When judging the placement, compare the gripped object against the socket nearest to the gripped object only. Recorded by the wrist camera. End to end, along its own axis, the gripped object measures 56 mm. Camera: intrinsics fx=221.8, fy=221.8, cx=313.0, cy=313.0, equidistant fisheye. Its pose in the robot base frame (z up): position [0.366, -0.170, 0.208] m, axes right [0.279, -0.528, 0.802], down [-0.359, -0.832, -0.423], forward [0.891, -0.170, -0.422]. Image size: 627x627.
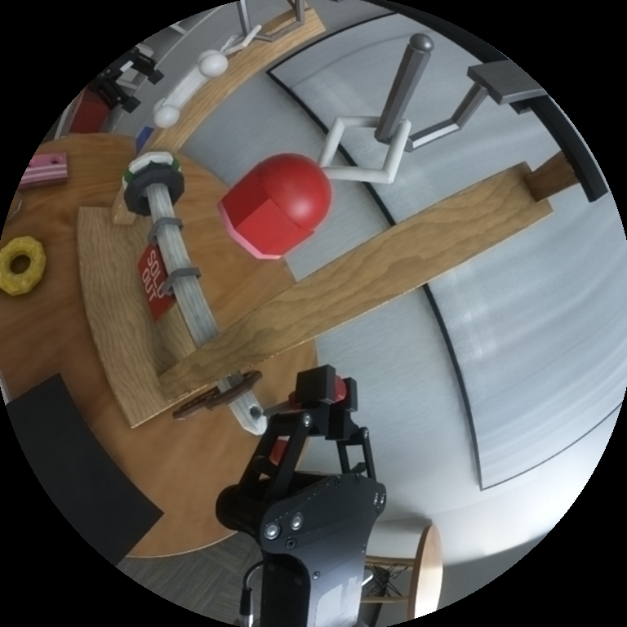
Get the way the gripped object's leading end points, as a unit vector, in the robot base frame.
[-0.06, -0.06, -1.00]
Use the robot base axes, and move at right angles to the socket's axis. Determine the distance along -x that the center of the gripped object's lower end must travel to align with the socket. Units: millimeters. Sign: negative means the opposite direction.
0.2
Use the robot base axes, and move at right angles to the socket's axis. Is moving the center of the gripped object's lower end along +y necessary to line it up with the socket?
yes
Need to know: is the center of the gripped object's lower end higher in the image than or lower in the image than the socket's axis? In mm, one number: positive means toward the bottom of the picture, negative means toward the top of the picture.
2.9
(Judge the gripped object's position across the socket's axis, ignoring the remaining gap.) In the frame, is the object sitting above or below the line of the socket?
Below
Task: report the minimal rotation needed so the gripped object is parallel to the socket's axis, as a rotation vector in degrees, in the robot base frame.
[3, -3, 0]
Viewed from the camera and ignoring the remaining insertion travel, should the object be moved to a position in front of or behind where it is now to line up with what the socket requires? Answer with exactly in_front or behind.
in_front
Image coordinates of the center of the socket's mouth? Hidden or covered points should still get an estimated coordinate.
(255,411)
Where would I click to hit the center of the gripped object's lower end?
(263,414)
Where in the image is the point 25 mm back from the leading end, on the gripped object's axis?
(293,403)
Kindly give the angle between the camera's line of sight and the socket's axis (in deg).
41.7
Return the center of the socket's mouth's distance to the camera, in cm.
14.6 cm
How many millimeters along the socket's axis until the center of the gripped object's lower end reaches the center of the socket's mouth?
4.6 mm
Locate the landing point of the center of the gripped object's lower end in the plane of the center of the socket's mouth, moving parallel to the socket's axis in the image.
(259,415)
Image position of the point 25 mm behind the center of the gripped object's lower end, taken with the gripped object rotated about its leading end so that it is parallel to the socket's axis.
(293,407)
